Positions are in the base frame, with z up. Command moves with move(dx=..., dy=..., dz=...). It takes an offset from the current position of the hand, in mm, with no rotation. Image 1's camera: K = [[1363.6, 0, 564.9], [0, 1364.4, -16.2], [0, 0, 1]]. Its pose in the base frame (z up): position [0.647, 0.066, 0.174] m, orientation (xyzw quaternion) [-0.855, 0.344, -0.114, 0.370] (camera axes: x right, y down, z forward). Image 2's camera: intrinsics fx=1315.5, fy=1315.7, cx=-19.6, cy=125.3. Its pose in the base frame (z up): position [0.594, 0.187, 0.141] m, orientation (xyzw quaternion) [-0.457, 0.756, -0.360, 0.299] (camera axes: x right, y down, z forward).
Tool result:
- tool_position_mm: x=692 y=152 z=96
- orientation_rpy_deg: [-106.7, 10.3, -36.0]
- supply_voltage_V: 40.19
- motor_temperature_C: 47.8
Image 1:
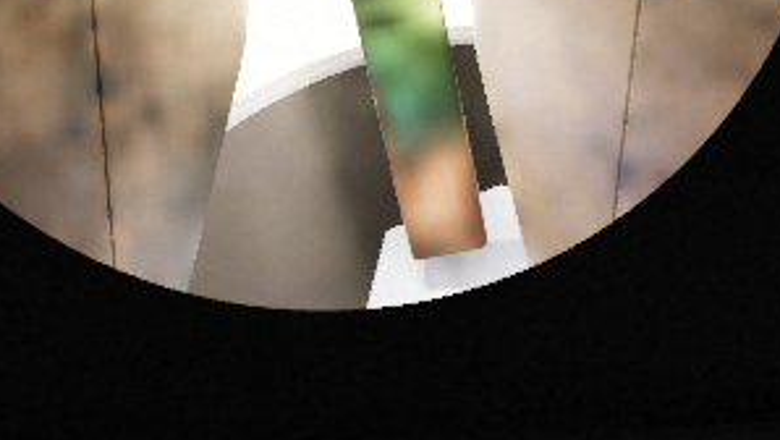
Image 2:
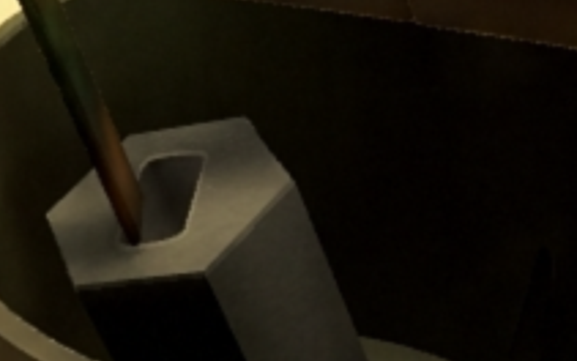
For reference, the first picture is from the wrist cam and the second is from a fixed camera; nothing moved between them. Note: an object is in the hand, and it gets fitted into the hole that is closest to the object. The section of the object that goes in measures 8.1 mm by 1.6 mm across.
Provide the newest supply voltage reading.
40.19 V
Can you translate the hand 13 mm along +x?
move(dx=13, dy=0, dz=0)
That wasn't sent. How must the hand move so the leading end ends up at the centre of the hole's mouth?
move(dx=2, dy=-4, dz=0)
